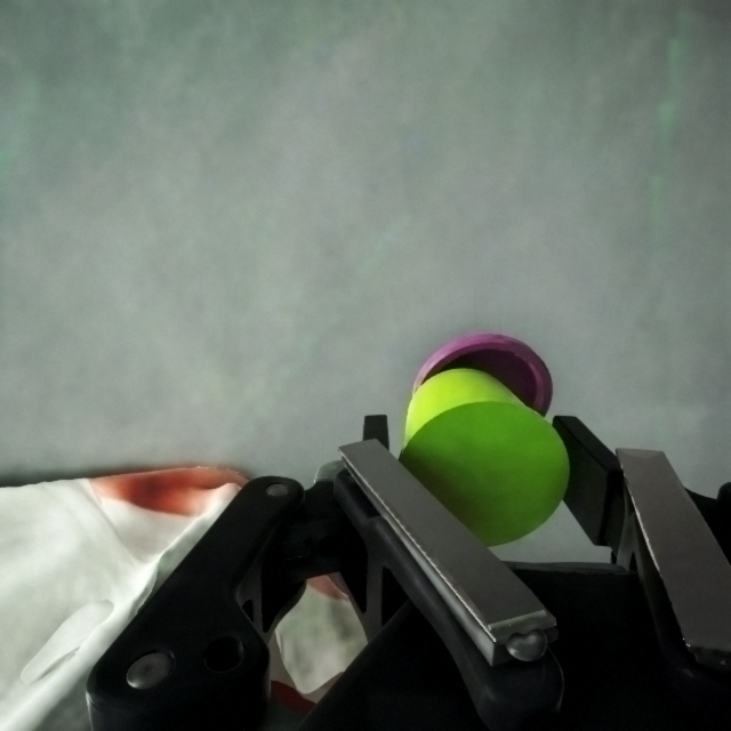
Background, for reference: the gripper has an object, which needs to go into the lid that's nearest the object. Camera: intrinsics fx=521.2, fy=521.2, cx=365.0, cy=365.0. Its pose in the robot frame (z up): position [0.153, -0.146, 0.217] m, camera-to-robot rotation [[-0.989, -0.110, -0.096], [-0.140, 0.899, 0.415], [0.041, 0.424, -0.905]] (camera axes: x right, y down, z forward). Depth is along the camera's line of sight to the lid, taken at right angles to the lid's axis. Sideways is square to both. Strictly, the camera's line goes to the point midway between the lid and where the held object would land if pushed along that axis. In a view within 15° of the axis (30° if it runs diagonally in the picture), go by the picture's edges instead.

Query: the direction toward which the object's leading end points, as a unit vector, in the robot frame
[-0.06, 0.15, -0.99]
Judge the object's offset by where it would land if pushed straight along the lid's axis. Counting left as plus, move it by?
-9.8 mm
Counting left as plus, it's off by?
9.8 mm
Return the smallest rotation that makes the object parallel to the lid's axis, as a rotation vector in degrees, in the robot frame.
[-9, -3, 0]
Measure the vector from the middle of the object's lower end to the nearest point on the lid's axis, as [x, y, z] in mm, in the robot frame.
[-8.6, -4.8, 0.0]
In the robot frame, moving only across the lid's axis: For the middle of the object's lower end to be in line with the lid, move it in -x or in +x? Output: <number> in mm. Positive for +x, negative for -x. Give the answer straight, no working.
-8.6
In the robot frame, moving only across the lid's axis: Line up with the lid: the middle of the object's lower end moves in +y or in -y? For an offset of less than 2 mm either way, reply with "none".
-y
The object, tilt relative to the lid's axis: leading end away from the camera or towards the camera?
away
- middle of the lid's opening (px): [483, 400]
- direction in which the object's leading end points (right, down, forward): [0.00, -0.28, 0.96]
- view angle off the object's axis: 24 deg
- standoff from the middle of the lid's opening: 3.3 mm
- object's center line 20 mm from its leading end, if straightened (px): [472, 445]
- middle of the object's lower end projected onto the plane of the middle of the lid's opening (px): [457, 409]
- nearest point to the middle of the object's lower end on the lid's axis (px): [486, 405]
